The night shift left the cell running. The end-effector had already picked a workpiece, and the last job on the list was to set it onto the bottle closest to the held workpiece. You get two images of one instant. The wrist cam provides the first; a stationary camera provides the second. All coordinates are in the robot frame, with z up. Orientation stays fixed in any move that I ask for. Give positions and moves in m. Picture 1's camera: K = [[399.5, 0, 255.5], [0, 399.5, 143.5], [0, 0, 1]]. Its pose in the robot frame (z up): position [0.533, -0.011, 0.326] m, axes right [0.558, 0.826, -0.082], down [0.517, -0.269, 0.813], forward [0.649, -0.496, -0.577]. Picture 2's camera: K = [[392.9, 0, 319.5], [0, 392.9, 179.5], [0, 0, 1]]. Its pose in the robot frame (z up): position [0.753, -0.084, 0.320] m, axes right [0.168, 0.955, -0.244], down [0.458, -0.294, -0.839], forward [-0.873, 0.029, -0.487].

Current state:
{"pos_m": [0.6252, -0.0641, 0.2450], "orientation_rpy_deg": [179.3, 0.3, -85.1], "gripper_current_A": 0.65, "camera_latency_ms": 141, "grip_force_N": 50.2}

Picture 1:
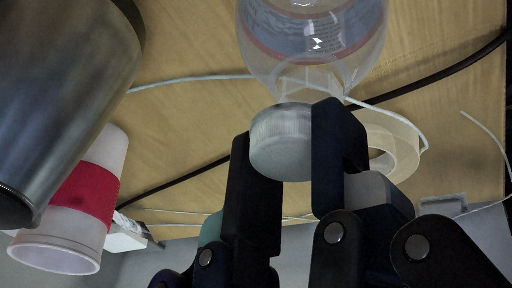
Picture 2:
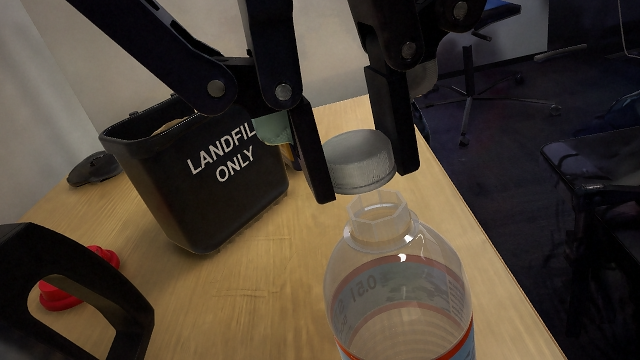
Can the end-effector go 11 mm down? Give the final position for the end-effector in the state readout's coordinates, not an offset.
[0.6252, -0.0641, 0.2340]
